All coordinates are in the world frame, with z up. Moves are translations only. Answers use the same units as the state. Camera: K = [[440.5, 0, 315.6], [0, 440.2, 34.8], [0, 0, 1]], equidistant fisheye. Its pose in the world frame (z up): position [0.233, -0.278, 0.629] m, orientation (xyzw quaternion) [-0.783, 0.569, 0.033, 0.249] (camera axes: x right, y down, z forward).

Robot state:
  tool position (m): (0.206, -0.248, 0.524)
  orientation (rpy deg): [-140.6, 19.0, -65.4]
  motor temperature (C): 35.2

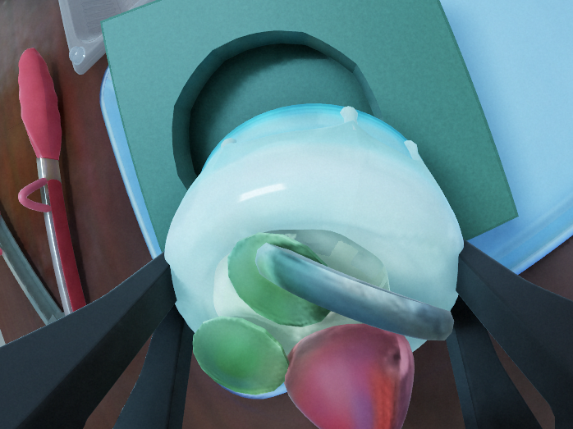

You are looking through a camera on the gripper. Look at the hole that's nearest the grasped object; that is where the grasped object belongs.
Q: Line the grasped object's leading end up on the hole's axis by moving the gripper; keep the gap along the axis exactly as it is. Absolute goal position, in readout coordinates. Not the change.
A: (0.223, -0.229, 0.531)
